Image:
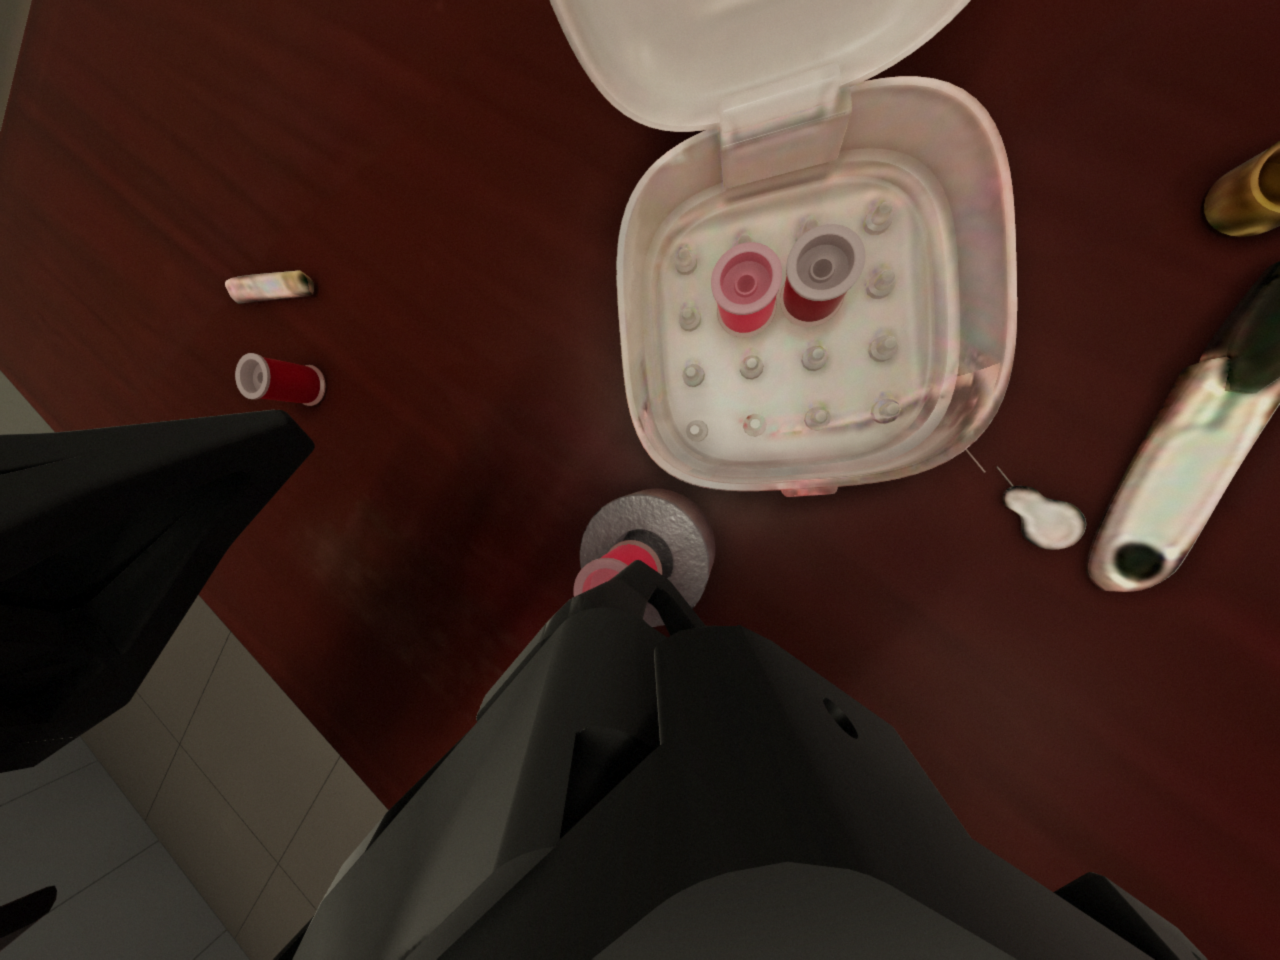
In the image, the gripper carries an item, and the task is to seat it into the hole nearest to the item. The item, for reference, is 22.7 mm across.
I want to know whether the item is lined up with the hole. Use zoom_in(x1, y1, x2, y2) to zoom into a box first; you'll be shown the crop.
zoom_in(570, 490, 730, 650)
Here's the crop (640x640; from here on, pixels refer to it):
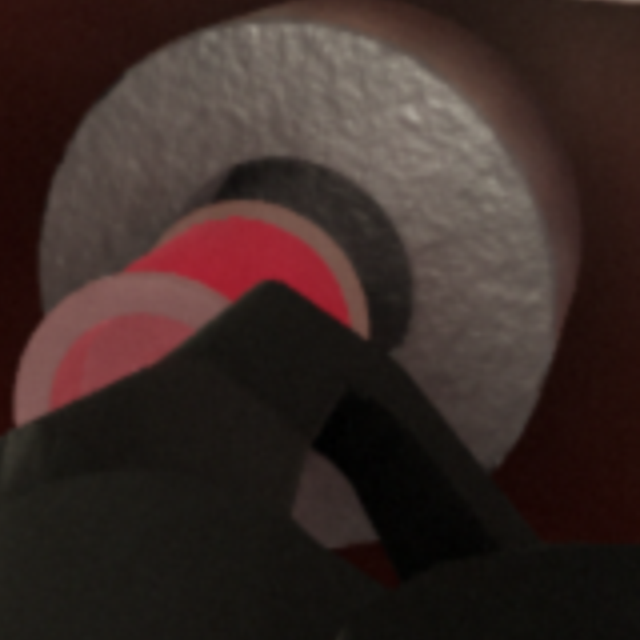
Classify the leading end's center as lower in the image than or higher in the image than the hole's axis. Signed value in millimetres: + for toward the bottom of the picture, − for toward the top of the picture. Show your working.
Leading end at (252, 318), hole at (284, 285)
Gap along the axis ≈ 1.6 mm
Pushed straight in, it lands at (257, 313)
Its miss has a component of 29.8 px toward the bottom of the picture
Scale that way ≈ 10.47 px/mm
Offset = 29.8 / 10.47 = 2.8 mm
Answer: +2.8
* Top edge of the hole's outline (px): (284, 156)
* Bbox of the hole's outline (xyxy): [162, 157, 412, 413]
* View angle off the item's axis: 23°
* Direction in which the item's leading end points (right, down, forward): [0.27, -0.06, 0.96]
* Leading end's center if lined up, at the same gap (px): (279, 290)
